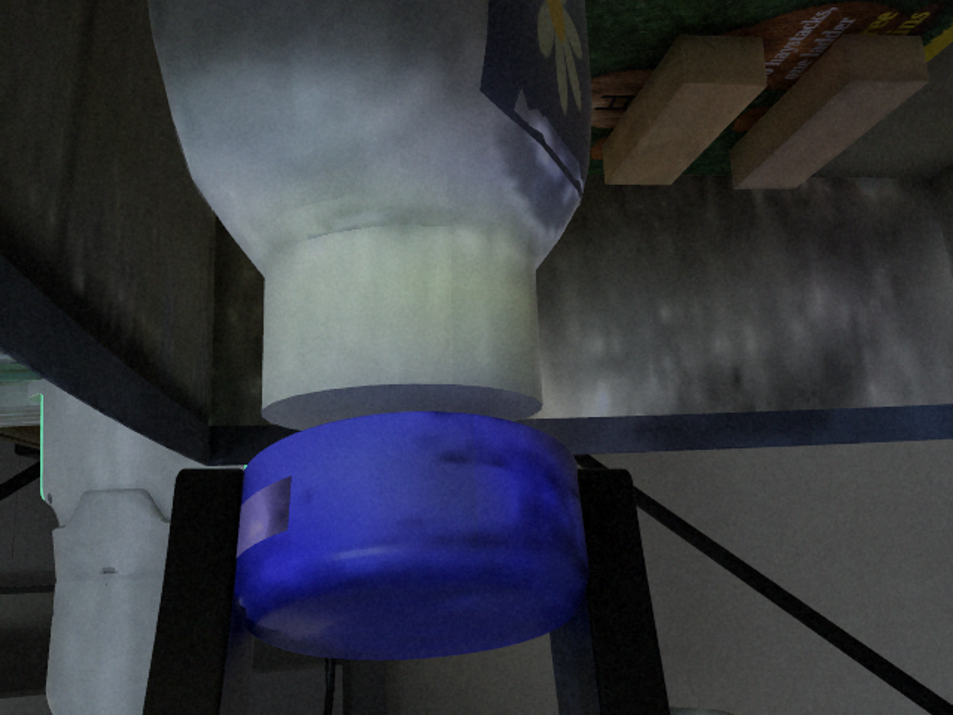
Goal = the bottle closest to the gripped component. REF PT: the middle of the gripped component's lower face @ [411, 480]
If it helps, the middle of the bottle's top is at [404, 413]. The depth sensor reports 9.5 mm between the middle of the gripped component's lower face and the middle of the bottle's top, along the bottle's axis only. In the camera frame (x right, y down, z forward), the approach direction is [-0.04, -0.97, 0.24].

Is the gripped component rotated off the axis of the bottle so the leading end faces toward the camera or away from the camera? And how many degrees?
17° away
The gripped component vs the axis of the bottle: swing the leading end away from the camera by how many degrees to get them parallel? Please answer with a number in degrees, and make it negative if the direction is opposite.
-17
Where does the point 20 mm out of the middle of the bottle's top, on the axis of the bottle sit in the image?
[407, 570]
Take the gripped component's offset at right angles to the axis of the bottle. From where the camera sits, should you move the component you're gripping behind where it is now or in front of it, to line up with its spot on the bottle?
Behind
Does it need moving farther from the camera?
Yes.
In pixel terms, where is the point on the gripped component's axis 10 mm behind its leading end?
[413, 561]
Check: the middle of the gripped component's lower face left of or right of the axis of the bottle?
right
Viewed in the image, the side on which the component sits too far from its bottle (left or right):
Right
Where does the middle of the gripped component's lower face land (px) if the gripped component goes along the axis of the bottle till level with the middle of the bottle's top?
[409, 403]
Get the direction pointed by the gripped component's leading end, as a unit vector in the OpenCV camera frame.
[-0.06, -0.86, 0.51]
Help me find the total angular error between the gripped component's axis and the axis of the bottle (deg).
17
